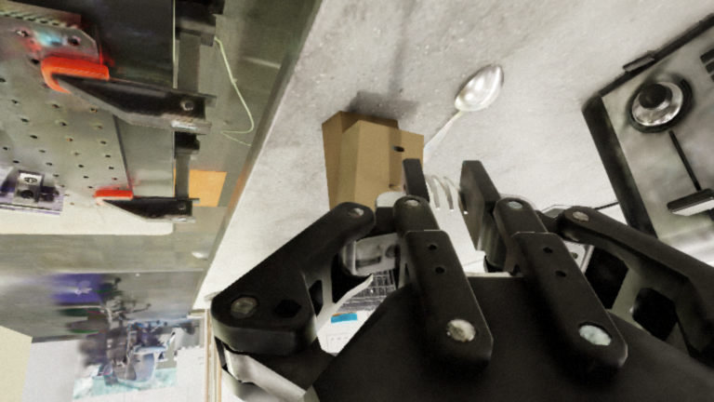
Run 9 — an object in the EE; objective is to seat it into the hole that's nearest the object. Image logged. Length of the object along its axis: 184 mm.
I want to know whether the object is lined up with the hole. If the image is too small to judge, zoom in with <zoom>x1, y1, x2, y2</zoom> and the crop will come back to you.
<zoom>350, 120, 450, 220</zoom>
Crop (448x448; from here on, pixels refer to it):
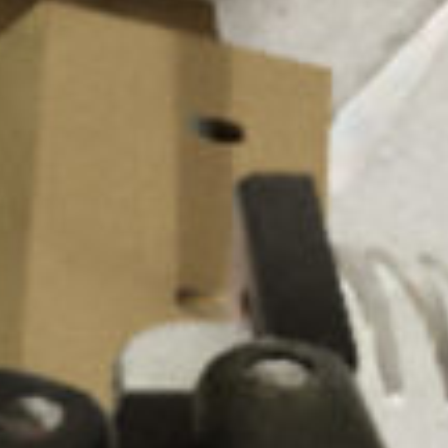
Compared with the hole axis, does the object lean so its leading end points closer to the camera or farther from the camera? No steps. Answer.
farther
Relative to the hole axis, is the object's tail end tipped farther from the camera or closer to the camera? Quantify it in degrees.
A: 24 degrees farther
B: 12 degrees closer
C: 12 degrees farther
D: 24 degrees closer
D
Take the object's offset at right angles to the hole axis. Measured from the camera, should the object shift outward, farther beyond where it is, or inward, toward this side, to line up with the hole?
Outward
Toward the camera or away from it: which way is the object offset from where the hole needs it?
Toward
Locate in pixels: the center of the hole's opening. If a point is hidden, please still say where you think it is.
(205, 303)
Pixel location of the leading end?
(204, 313)
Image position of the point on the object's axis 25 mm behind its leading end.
(220, 308)
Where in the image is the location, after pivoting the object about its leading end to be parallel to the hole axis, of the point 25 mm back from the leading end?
(272, 290)
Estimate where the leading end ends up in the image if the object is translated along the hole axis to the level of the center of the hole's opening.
(201, 314)
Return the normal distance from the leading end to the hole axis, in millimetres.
2.4
